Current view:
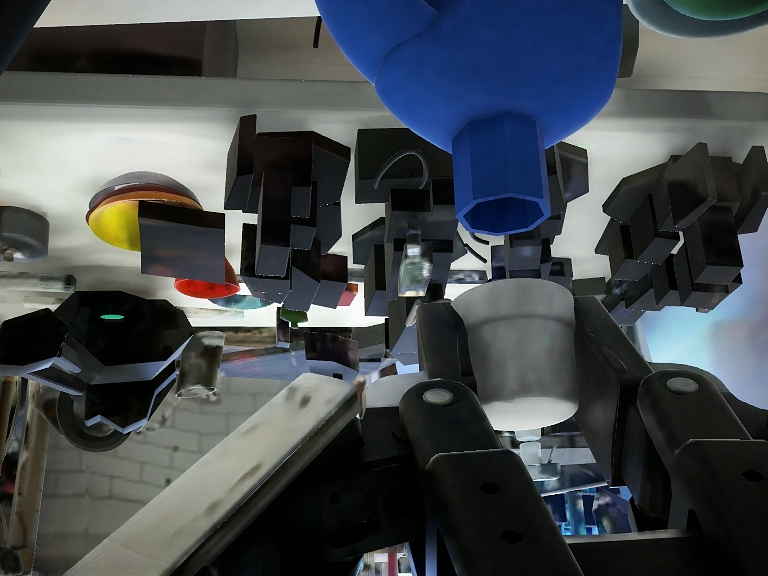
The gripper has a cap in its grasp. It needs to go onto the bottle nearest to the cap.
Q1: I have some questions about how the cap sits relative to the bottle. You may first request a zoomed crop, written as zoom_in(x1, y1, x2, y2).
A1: zoom_in(378, 110, 768, 500)
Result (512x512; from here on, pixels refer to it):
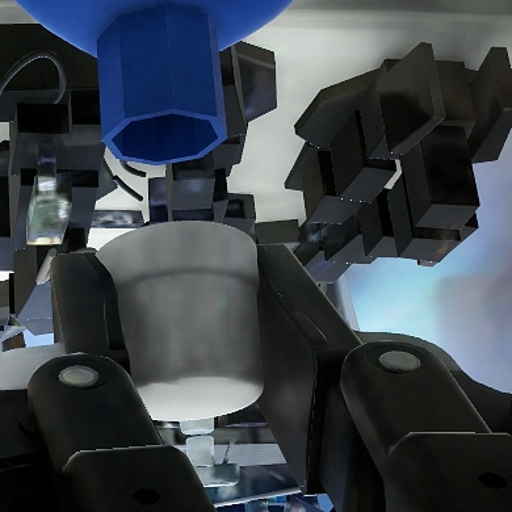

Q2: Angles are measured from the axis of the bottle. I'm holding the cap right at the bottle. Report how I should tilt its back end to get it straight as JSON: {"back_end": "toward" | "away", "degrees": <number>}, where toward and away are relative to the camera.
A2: {"back_end": "away", "degrees": 5}

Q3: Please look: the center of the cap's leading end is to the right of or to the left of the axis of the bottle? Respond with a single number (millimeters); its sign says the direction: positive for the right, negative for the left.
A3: -0.2

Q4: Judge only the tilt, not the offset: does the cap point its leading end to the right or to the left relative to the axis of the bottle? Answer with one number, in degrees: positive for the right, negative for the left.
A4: -2

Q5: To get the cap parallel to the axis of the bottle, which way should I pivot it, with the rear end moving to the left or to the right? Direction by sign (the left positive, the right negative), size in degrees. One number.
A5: 2

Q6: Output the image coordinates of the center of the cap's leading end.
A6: [173, 258]

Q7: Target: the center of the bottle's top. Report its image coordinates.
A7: [164, 138]

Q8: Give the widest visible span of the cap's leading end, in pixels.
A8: 166

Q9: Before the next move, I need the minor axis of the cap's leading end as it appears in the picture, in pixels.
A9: 70

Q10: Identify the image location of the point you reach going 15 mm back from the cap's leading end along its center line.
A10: [183, 349]

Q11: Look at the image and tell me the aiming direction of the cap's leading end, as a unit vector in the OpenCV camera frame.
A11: [-0.04, -0.89, 0.46]

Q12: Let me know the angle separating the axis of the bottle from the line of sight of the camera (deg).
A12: 64

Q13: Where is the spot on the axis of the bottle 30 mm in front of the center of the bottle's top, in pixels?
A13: [178, 316]

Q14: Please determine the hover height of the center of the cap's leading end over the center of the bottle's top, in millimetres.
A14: 20.6

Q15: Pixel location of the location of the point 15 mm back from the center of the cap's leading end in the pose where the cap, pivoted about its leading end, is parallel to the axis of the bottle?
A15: [180, 352]

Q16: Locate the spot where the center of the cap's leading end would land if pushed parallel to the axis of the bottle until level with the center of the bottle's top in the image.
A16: [163, 138]
